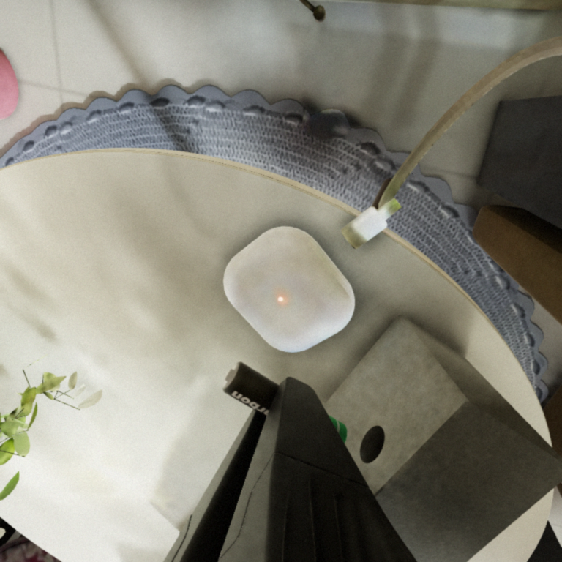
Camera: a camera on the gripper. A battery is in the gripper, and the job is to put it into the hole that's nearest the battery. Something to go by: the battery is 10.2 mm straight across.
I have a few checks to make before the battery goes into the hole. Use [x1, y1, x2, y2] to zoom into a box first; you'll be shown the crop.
[230, 380, 400, 550]
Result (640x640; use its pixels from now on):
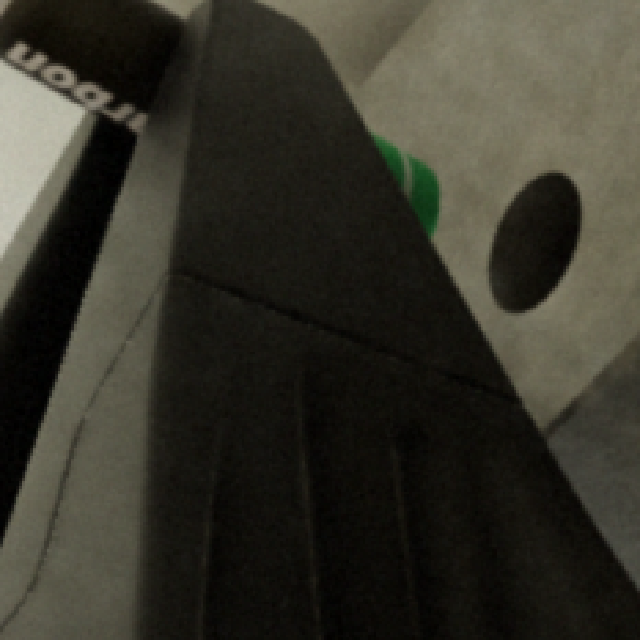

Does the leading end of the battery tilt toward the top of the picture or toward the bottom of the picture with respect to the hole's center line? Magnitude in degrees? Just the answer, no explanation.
up, 0.6°

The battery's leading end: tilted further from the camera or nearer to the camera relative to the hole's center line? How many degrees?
further, 8.4°

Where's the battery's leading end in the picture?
(405, 221)

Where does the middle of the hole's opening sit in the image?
(533, 240)

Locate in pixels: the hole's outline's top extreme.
(563, 173)

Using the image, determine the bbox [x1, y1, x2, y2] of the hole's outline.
[488, 172, 581, 313]

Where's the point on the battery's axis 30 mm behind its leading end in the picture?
(135, 62)

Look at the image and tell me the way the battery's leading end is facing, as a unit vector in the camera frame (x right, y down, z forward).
[0.79, 0.56, 0.24]

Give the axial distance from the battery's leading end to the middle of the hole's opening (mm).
12.5 mm

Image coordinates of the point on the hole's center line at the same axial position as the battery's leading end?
(423, 172)

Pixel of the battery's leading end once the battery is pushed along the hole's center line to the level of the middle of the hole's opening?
(518, 290)
